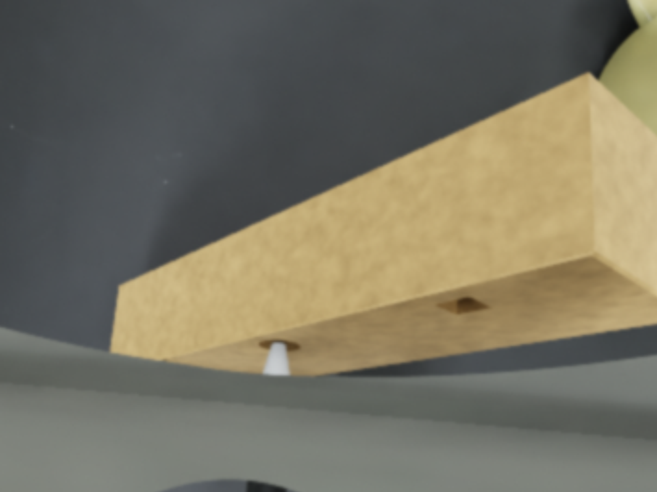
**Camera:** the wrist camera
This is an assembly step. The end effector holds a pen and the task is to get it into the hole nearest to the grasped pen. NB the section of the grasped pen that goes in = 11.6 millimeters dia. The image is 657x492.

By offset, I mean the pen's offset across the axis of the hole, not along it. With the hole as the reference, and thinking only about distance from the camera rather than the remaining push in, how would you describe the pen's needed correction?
Further from the camera
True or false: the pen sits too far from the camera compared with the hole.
False
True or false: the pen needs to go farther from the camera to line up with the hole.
True
